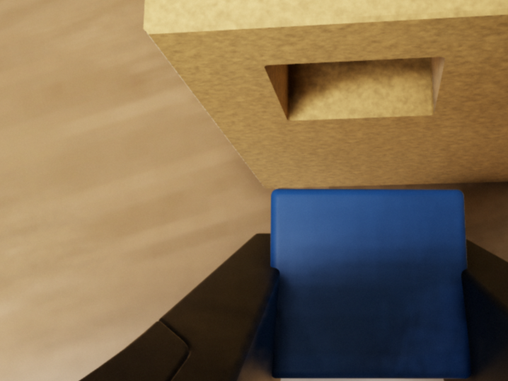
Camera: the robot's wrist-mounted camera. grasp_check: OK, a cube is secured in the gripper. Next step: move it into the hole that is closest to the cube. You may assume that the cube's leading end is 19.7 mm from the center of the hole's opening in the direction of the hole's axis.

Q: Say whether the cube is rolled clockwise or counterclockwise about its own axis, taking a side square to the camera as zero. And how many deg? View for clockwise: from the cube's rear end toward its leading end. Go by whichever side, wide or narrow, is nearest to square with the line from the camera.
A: clockwise, 6 degrees
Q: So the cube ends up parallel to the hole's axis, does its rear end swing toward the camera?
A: yes
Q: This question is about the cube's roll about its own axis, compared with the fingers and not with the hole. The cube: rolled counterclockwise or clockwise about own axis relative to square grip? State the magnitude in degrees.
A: counterclockwise, 1 degree
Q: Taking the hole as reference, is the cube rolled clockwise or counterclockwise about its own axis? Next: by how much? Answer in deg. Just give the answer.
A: clockwise, 8 degrees
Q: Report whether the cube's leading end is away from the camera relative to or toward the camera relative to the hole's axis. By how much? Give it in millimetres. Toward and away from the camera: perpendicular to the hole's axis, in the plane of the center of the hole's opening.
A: toward, 6.1 mm
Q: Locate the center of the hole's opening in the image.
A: (356, 92)
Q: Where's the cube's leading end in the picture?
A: (358, 203)
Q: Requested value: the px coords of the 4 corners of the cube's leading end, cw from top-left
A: (270, 187), (465, 188), (427, 216), (274, 215)
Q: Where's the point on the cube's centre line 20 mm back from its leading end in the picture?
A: (360, 341)
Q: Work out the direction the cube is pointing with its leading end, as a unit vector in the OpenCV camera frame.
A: [0.00, -0.98, 0.20]
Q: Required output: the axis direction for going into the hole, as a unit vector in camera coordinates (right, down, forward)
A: [0.00, -0.97, 0.24]
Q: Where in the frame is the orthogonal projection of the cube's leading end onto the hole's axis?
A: (359, 211)
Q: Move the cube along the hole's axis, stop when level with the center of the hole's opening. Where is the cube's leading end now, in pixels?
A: (355, 79)
